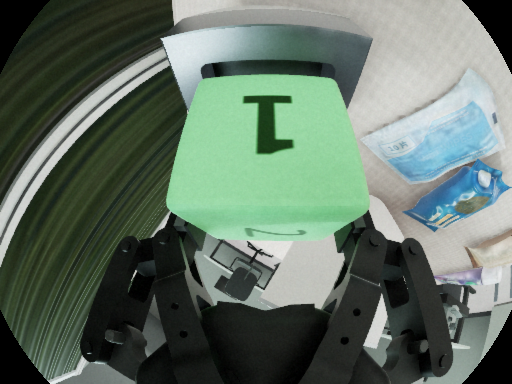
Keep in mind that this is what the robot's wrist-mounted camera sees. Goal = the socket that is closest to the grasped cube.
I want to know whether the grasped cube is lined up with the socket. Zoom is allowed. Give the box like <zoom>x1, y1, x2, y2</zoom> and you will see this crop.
<zoom>200, 0, 510, 310</zoom>
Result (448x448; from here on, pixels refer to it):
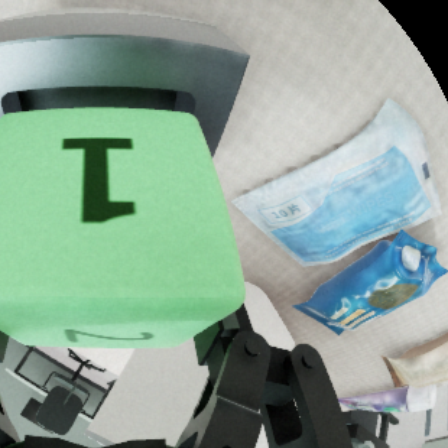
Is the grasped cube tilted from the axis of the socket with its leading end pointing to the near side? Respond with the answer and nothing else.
yes
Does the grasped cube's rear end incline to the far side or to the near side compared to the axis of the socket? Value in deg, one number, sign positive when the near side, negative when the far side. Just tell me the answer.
-2
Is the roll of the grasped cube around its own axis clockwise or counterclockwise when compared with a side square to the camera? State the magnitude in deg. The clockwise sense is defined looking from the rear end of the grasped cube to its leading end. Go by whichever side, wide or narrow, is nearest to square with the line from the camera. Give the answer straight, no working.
clockwise, 1 degree
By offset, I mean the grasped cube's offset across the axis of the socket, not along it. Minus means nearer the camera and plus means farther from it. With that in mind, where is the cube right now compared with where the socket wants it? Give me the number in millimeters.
+3.1 mm
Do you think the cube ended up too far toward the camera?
No
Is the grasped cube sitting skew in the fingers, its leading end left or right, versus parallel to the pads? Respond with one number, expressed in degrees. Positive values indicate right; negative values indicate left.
0
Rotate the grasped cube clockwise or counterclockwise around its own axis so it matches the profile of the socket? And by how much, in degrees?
clockwise, 1 degree
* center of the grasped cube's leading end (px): (100, 171)
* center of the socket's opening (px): (101, 158)
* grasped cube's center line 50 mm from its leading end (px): (101, 277)
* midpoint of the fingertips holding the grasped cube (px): (101, 266)
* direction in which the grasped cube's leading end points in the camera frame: [0.03, -0.93, 0.37]
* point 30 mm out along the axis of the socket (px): (103, 210)
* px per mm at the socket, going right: 2.3
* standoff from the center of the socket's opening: 5.1 mm
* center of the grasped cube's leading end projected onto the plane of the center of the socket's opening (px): (100, 163)
